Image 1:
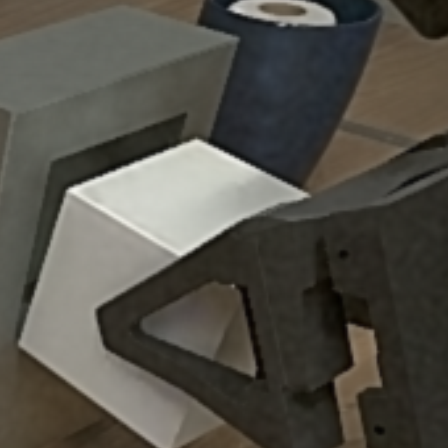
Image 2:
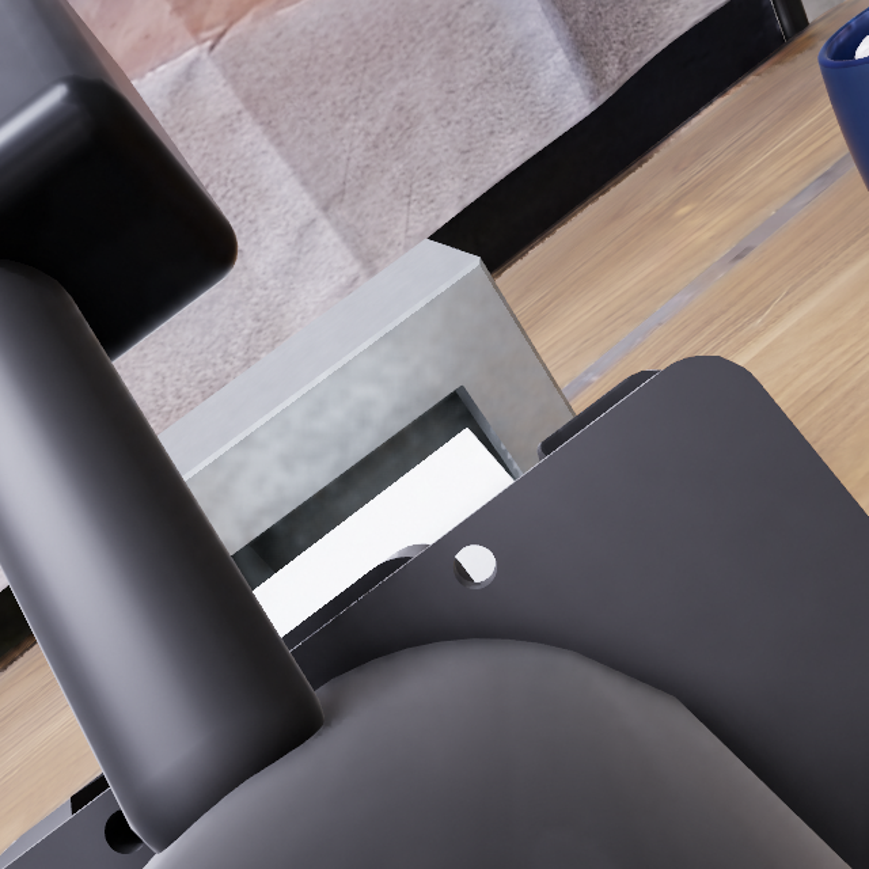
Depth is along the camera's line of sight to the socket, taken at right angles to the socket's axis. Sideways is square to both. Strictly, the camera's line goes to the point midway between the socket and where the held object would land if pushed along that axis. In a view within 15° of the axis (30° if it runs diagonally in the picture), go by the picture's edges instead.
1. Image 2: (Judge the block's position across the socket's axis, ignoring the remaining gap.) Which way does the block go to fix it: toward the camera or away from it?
Toward the camera, 3.4 mm.
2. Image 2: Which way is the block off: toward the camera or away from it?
Away from the camera, 3.4 mm.
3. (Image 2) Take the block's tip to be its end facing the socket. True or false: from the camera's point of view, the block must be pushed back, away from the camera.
False
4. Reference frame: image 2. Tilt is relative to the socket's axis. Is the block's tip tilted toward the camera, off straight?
Yes.
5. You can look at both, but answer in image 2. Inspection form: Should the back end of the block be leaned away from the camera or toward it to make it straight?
The back end should be leaned 6° toward the camera.
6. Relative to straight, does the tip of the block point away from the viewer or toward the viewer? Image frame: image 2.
toward
